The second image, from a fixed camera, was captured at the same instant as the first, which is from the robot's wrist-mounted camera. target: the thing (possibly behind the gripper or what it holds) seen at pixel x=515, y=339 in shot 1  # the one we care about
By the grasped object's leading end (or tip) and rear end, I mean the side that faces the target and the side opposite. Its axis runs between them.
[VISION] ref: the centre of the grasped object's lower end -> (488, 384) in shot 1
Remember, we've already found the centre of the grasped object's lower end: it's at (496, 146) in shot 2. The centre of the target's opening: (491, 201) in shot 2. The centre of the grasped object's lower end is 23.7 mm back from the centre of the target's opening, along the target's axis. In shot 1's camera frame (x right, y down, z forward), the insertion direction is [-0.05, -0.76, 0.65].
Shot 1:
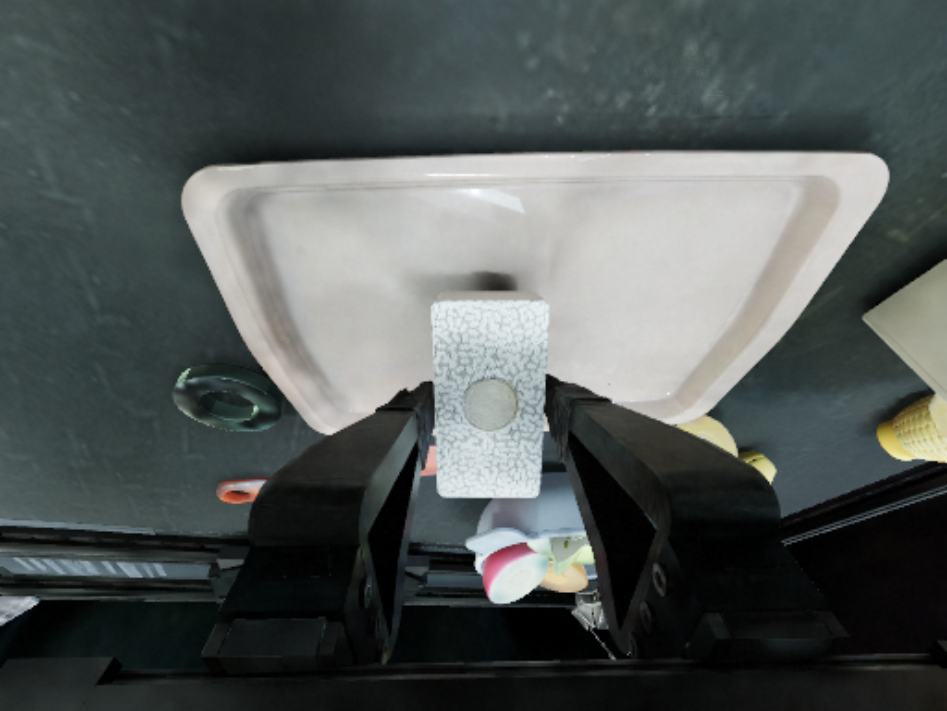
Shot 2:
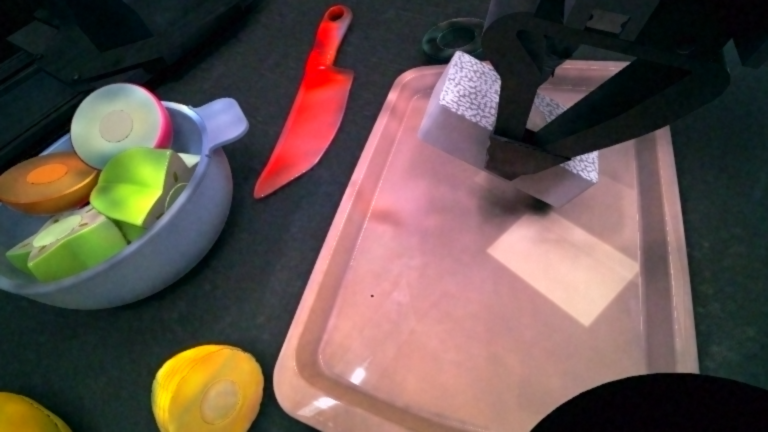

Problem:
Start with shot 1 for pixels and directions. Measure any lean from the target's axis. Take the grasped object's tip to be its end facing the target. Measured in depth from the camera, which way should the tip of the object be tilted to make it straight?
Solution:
Toward the camera
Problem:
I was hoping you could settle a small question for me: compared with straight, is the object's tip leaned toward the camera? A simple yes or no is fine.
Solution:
No
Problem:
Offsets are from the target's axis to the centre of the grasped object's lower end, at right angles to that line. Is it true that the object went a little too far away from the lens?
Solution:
No
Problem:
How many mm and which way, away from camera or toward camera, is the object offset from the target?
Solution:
2.5 mm toward the camera.
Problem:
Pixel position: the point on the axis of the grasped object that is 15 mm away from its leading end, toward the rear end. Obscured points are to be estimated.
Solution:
(489, 399)
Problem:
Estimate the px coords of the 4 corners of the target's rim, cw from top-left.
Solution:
(178, 188), (869, 174), (687, 416), (316, 431)
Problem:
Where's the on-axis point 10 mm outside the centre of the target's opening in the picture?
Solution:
(517, 357)
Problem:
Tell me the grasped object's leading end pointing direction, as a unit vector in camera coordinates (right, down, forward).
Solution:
[0.01, -0.28, 0.96]
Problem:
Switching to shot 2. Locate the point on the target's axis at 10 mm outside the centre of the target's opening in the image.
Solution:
(491, 188)
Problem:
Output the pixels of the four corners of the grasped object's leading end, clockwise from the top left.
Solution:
(435, 85), (565, 152), (561, 210), (415, 138)
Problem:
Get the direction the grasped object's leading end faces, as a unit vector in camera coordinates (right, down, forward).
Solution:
[-0.32, 0.46, 0.83]
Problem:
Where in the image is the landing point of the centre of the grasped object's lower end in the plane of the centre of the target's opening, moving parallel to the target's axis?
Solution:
(496, 180)
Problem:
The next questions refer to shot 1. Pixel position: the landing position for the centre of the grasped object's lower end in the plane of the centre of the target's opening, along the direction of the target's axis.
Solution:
(484, 338)
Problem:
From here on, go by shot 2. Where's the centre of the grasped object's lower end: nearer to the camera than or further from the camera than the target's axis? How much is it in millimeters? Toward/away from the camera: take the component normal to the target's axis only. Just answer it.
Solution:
12.8 mm further
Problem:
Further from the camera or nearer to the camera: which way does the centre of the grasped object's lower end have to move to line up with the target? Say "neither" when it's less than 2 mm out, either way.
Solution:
nearer
